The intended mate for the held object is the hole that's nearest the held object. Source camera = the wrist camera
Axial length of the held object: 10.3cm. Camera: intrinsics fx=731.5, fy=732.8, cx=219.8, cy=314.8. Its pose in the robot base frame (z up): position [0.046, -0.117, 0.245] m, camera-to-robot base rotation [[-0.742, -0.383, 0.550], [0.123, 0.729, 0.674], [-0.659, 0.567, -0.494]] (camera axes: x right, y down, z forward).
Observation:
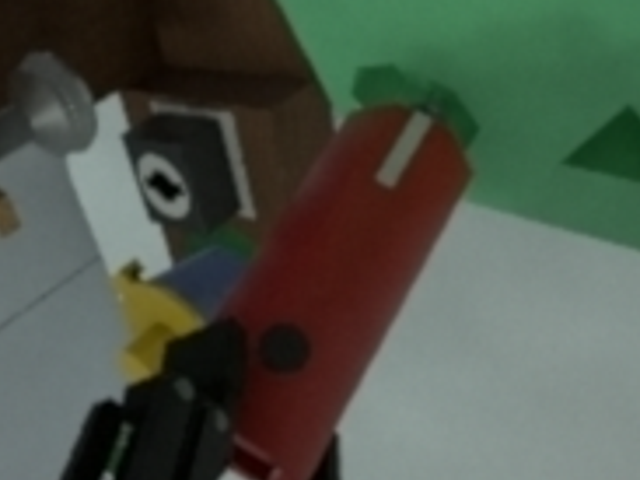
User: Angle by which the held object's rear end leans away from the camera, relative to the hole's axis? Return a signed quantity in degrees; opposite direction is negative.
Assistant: -14
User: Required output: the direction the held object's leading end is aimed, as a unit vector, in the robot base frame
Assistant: [0.11, -0.27, -0.96]
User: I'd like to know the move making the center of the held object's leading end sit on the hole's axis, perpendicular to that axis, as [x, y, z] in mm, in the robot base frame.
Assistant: [6.5, 2.6, -1.3]
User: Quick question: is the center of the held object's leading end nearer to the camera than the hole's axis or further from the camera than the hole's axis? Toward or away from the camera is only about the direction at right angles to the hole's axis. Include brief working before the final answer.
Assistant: Leading end at x=428, y=116, hole at x=412, y=110
Gap along the axis ≈ 2.3 mm
Pushed straight in, it lands at x=432, y=109
Its miss has a component of 10.6 px nearer to the camera
Scale that way ≈ 1.89 px/mm
Offset = 10.6 / 1.89 = 5.6 mm
Answer: Nearer
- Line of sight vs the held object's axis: 49 degrees
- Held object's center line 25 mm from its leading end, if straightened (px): x=382, y=196
